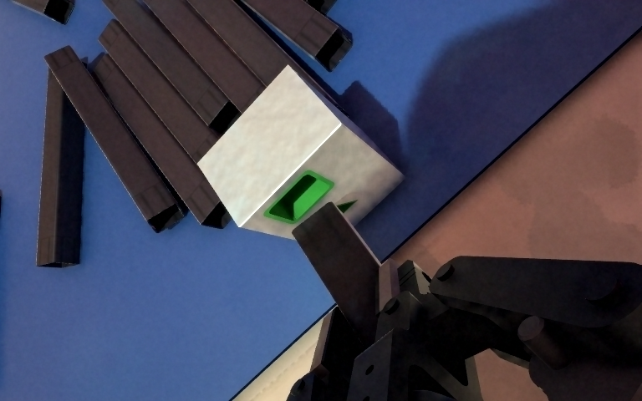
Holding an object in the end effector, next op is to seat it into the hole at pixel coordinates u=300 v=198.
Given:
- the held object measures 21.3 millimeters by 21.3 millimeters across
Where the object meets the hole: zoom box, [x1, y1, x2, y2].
[200, 100, 430, 330]
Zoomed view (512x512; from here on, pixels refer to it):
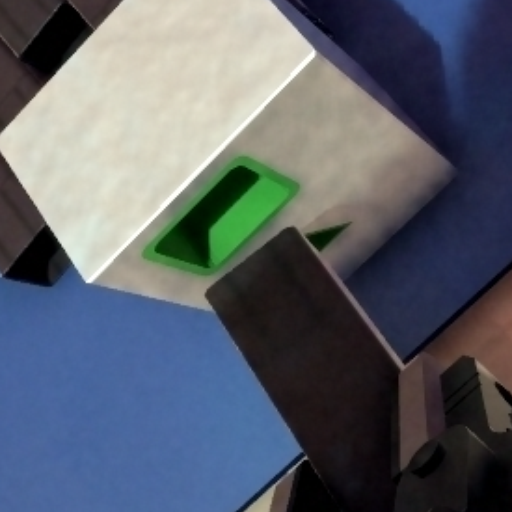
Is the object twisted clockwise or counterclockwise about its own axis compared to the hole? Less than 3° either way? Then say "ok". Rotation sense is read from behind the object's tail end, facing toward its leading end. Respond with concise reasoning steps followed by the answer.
Across its leading end, its midline runs from [223, 311] to [311, 243]
Matched to the hole, that would run from [228, 313] to [306, 239]
So it's rolled about 10° clockwise
Answer: Clockwise
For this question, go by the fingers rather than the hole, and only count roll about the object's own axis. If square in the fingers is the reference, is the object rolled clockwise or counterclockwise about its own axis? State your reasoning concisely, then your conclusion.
Across its leading end, its midline runs from [223, 311] to [311, 243]
Square in the fingers, that would run from [229, 314] to [305, 239]
So it's rolled about 14° clockwise
Answer: Clockwise
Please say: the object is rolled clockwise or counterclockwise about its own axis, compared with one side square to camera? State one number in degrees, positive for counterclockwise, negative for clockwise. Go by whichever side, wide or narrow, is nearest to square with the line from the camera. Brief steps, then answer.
Across its leading end, its midline runs from [223, 311] to [311, 243]
Square to the camera, that would run from [221, 309] to [312, 245]
So it's rolled about 6° counterclockwise
Answer: 6
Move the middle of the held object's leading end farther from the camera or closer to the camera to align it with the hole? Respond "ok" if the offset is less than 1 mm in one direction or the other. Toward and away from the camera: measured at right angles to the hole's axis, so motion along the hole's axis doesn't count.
Closer
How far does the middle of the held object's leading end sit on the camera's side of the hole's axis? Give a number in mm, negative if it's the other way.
-12.6
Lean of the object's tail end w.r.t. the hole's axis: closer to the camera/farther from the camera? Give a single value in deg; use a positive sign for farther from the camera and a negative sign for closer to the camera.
-6
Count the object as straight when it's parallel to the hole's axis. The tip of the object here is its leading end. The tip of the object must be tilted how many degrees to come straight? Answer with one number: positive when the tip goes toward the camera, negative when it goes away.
+6°
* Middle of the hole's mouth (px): [224, 220]
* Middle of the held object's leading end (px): [267, 277]
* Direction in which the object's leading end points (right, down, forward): [-0.50, -0.69, 0.53]
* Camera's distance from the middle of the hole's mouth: 18.5 cm
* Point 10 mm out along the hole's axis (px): [254, 259]
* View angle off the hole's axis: 62°
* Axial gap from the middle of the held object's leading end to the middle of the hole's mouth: 8.8 mm
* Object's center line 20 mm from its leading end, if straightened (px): [328, 357]
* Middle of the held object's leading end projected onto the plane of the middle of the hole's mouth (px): [242, 244]
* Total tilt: 6°
